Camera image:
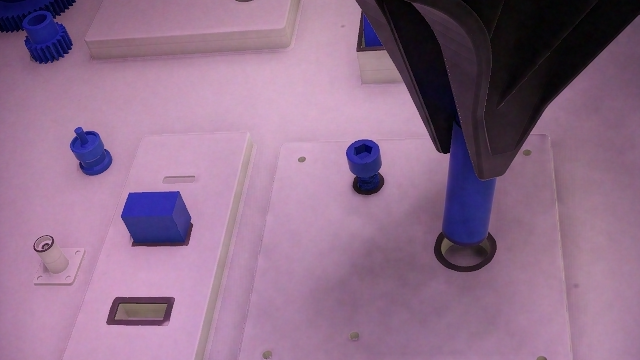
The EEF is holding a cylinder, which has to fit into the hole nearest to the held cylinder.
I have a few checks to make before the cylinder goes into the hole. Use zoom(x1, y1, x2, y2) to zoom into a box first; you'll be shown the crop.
zoom(390, 140, 540, 290)
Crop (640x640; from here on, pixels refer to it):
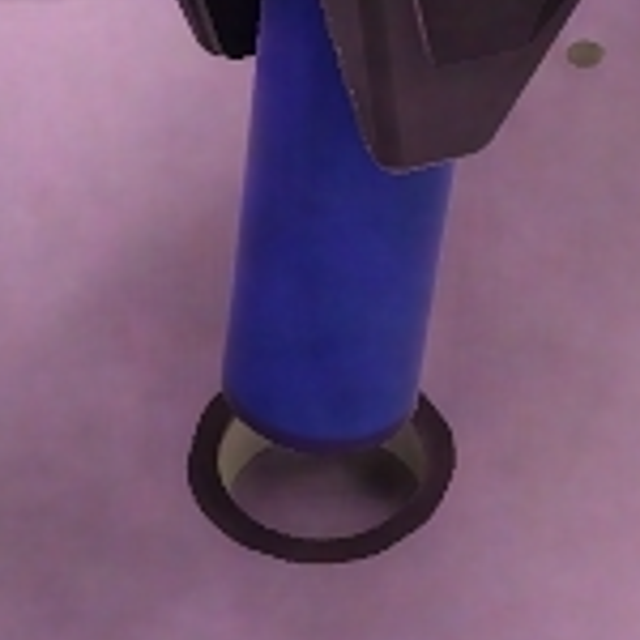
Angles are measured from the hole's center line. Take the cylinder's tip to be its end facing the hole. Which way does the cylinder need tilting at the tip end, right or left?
Right
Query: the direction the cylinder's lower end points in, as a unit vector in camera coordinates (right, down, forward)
[0.02, 0.75, 0.66]
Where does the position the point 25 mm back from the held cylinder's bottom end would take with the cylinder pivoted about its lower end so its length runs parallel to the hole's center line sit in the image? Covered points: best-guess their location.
(306, 188)
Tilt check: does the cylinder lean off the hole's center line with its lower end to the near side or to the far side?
Near side
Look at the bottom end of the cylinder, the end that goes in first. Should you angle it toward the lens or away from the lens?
away
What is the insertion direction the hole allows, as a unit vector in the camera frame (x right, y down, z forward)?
[0.17, 0.66, 0.73]
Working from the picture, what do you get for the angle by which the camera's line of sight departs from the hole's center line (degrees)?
37 degrees
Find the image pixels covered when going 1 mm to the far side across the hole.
9.6
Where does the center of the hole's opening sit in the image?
(321, 455)
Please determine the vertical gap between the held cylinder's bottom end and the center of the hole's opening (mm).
9.5 mm
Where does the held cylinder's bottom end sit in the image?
(318, 387)
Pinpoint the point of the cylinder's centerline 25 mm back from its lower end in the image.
(349, 159)
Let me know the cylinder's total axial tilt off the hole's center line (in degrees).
11 degrees
